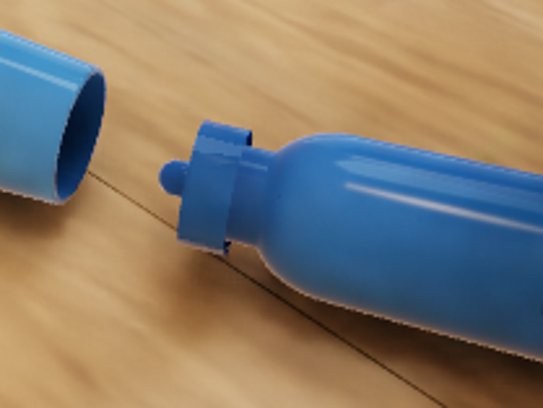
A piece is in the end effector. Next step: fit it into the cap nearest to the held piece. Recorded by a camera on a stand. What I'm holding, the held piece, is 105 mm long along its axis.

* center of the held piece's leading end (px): (158, 173)
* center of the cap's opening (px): (80, 136)
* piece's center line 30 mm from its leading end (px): (459, 246)
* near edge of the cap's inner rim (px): (64, 130)
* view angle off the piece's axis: 82°
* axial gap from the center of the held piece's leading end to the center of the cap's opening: 10 mm
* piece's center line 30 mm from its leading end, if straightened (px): (454, 268)
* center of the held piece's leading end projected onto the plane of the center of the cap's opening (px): (73, 146)
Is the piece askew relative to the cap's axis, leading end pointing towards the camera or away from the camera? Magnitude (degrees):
towards, 4°
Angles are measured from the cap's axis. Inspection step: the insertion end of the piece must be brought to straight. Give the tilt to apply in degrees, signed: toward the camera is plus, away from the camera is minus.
-4°
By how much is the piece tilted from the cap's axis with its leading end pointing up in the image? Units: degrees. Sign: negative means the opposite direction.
-4
